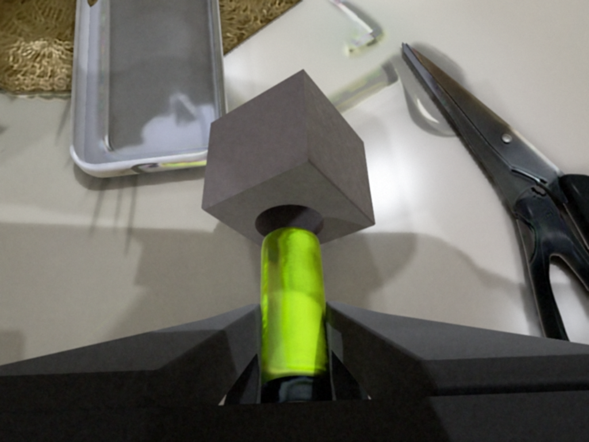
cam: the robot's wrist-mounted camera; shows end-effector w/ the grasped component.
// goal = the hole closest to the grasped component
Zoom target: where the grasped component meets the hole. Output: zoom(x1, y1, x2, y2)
zoom(140, 132, 450, 442)
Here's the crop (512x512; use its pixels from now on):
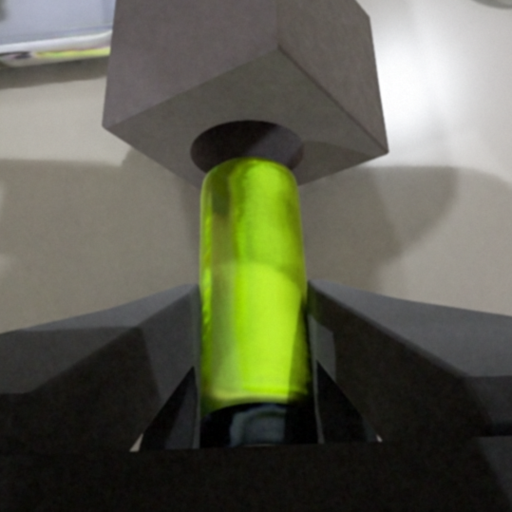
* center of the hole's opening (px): x=247, y=153
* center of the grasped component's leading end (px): x=249, y=183
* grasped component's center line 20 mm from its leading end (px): x=252, y=281
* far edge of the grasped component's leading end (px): x=250, y=209
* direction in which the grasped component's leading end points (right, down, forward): [-0.03, -0.77, 0.63]
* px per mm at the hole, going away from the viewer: 2.9
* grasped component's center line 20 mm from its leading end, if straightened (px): x=251, y=287
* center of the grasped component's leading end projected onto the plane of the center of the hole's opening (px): x=248, y=145

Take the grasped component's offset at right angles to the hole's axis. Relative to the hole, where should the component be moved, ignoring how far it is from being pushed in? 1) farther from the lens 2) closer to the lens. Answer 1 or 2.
1

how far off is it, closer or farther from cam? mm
closer, 2.6 mm

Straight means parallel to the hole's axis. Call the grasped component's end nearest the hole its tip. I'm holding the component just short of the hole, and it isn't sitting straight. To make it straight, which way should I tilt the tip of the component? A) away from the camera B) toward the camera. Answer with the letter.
B

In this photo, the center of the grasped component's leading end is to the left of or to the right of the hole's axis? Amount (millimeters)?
0.2 mm right
